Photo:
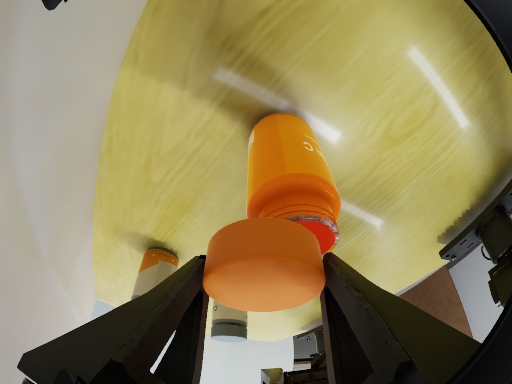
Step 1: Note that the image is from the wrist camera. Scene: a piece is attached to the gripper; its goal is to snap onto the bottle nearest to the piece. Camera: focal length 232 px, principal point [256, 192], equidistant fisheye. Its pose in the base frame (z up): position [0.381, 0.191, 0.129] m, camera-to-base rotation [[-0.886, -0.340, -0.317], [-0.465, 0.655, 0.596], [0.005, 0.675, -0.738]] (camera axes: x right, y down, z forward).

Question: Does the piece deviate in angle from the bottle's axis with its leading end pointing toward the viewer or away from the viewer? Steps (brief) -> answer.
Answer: If it were straight, the piece would be seen about 58° from end-on
It's seen about 56° from end-on
Its tail end leans 58 - 56 = 2° toward the viewer, so its leading end points away from the viewer
Answer: away

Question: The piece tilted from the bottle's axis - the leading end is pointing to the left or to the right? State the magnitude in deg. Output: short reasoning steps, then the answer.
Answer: Leading end at [263, 255]
10 mm back along its center line: [264, 274]
If it were straight, that would be at [264, 274]
The difference has a component of 0.2 px to the left
At about 2.36 px/mm, that's 0.2 / 2.36 = 0.1 mm
Its tail end leans asin(0.1 / 10) = 1° that way, so its leading end points to the right
Answer: 1° right

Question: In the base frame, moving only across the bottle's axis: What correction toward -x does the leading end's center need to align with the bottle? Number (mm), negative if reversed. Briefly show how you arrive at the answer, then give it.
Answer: Move to the right ≈ 17.0 mm, along [-0.81, -0.58, 0.00]
Move away from the viewer ≈ 4.7 mm, along [-0.58, 0.81, 0.00]
x: 17.0 × -0.81 + 4.7 × -0.58 = -16.5 mm
Answer: +16.5

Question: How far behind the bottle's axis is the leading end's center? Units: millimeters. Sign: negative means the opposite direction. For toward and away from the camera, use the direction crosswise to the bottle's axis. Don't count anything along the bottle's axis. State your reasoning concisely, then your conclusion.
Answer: Leading end at [263, 255], bottle at [299, 244]
Gap along the axis ≈ 7.3 mm
Pushed straight on, it lands at [263, 242]
Its miss has a component of 5.6 px toward the viewer
Scale that way ≈ 1.19 px/mm
Offset = 5.6 / 1.19 = 4.7 mm
Answer: -4.7

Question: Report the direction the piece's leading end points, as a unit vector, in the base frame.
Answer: [-0.03, 0.03, -1.00]

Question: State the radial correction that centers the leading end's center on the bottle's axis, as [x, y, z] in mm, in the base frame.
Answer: [-16.6, -6.1, 0.0]

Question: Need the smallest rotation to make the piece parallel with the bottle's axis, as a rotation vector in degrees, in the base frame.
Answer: [-2, -2, 0]
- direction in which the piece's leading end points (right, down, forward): [0.01, -0.64, 0.77]
